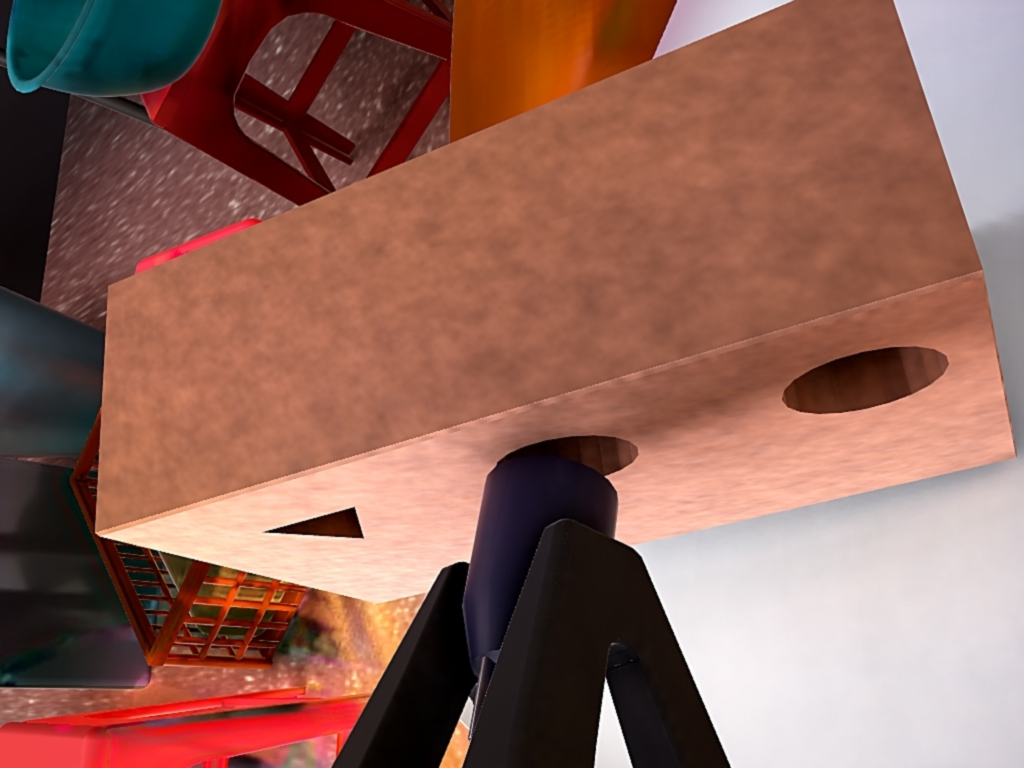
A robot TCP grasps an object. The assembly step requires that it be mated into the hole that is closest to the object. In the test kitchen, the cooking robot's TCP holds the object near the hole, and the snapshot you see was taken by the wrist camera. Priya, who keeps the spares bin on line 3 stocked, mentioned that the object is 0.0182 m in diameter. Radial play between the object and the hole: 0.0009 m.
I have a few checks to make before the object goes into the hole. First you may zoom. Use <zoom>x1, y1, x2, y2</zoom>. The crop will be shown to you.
<zoom>360, 310, 740, 690</zoom>
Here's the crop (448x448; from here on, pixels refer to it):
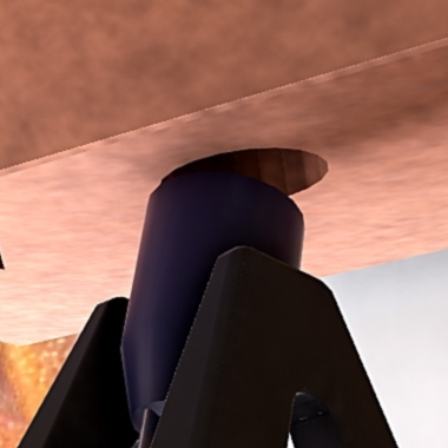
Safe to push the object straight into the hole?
Not yet. Swing the object's rear end 13 degrees right and 17 degrees away from the camera, pivoting on its leading end. Shift the object 0.28 cm right and 0.24 cm away from the camera. Then push it straight in.
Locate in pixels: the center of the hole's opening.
[243, 179]
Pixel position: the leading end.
[225, 218]
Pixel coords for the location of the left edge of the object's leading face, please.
[147, 213]
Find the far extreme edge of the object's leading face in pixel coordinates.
[226, 260]
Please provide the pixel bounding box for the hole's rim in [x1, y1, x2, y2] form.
[160, 148, 328, 207]
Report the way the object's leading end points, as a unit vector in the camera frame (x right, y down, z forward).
[0.15, -0.77, 0.63]
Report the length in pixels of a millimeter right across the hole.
8.4
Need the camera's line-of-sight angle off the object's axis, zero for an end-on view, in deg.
57 degrees
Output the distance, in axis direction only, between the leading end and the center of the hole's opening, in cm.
0.52 cm
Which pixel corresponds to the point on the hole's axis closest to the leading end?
[249, 221]
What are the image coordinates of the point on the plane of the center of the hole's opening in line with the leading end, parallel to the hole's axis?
[219, 175]
